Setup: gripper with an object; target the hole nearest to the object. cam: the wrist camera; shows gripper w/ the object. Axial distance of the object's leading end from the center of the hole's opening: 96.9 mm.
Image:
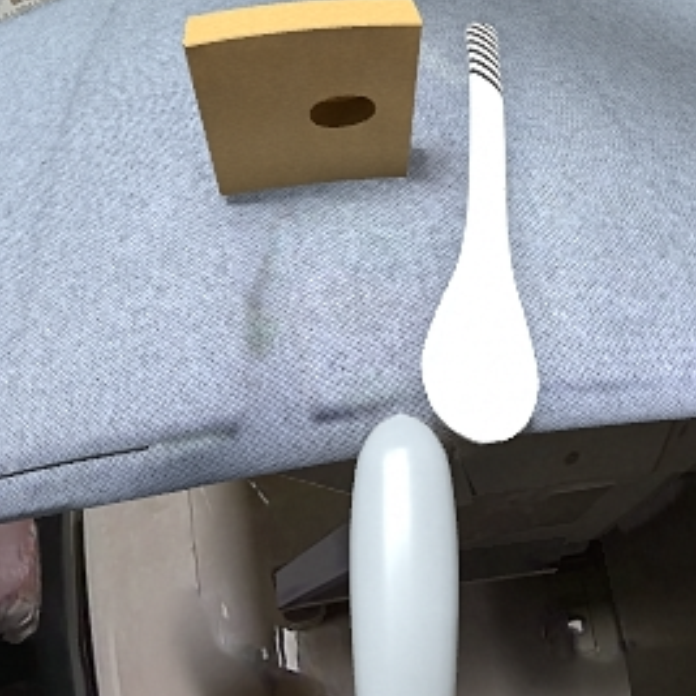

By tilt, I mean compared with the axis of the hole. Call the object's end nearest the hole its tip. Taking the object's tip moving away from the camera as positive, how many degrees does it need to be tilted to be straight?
11°
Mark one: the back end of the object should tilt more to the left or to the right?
right
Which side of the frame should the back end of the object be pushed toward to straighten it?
Right
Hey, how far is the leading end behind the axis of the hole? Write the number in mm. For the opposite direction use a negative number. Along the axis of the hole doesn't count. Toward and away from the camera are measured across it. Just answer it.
-9.0
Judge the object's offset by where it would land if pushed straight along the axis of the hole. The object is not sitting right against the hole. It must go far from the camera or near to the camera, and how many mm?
Far from the camera, by 9.0 mm.
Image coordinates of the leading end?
(401, 413)
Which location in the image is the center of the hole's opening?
(342, 111)
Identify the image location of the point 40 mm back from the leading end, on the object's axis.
(405, 658)
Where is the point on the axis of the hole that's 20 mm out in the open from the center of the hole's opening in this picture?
(351, 156)
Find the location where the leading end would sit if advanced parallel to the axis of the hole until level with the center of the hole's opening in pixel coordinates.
(341, 84)
